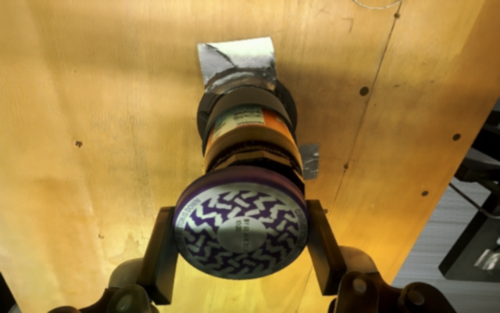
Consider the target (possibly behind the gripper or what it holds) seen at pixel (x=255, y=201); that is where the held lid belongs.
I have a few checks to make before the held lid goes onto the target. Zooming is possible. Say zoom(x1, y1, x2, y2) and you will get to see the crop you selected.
zoom(90, 83, 320, 313)
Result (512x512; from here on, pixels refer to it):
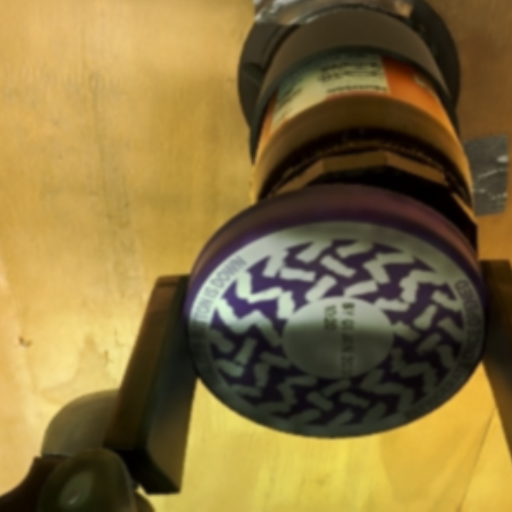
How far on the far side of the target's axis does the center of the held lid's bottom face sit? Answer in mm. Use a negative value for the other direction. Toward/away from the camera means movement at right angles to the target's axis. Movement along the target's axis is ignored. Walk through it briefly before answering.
Leading end at (337, 310), target at (367, 264)
Gap along the axis ≈ 21.5 mm
Pushed straight on, it lands at (336, 252)
Its miss has a component of 14.4 px to the near side
Scale that way ≈ 3.05 px/mm
Offset = 14.4 / 3.05 = 4.7 mm
=> -4.7
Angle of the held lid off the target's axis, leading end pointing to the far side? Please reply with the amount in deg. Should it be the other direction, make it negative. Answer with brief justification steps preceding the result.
If it were straight, the held lid would be seen about 43° from end-on
It's seen about 44° from end-on
Its tail end leans 44 - 43 = 1° to the far side, so its leading end points to the near side
=> -1
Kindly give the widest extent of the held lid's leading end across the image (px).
297 px
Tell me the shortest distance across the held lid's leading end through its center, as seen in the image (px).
225 px
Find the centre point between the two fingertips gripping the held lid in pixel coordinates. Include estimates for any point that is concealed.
(335, 272)
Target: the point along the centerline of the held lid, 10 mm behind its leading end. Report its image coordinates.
(338, 344)
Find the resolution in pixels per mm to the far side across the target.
3.0
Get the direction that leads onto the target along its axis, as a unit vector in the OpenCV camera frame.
[-0.05, -0.46, 0.88]
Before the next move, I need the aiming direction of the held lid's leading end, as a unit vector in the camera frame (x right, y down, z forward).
[-0.04, -0.48, 0.88]
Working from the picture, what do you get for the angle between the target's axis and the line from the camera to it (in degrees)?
38 degrees
